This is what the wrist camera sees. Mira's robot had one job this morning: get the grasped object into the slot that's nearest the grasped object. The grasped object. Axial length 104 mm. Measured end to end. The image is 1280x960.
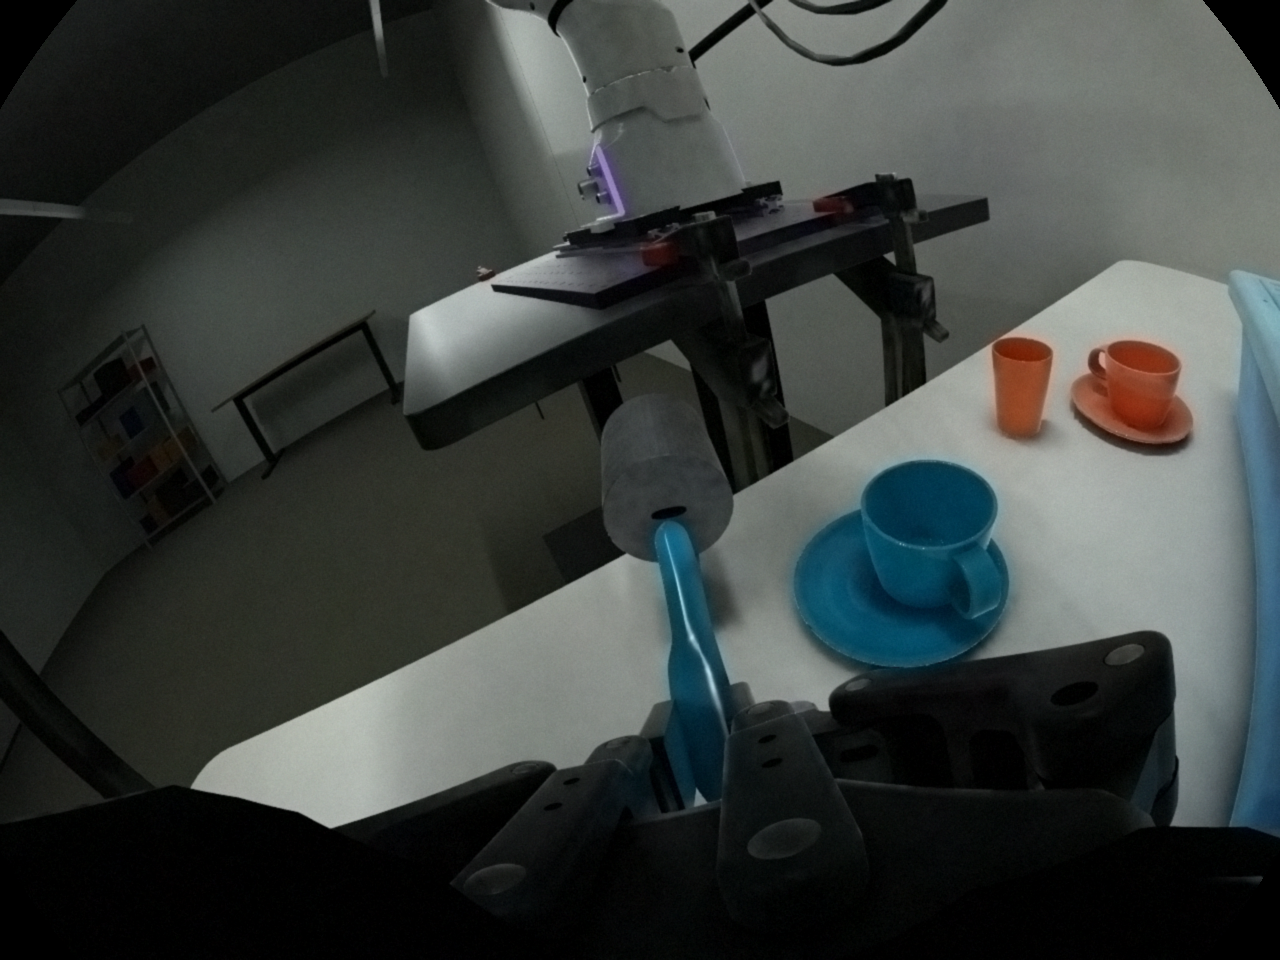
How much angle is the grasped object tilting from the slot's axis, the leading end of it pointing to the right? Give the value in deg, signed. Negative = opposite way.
-1

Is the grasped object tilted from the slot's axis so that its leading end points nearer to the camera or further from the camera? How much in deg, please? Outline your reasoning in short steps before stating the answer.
Leading end at (667, 522)
50 mm back along its center line: (696, 649)
If it were straight, that would be at (688, 630)
The difference has a component of 23.4 px further from the camera
At about 2.28 px/mm, that's 23.4 / 2.28 = 10.3 mm
Its tail end leans asin(10.3 / 50) = 12° that way, so its leading end points nearer to the camera
So: Nearer, 12°

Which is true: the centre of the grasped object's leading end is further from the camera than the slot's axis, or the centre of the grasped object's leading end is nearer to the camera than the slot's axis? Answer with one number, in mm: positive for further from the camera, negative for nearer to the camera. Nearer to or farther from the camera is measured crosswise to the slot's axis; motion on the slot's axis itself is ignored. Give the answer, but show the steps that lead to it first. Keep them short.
Leading end at (667, 522), slot at (668, 512)
Gap along the axis ≈ 8.2 mm
Pushed straight in, it lands at (664, 509)
Its miss has a component of 4.3 px nearer to the camera
Scale that way ≈ 2.27 px/mm
Offset = 4.3 / 2.27 = 1.9 mm
So: -1.9

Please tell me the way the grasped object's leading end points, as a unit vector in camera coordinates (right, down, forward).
[-0.13, -0.67, 0.73]

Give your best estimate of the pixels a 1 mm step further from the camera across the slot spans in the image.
2.3

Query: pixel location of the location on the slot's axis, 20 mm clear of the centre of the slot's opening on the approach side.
(676, 547)

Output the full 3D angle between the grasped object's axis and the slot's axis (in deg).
12°
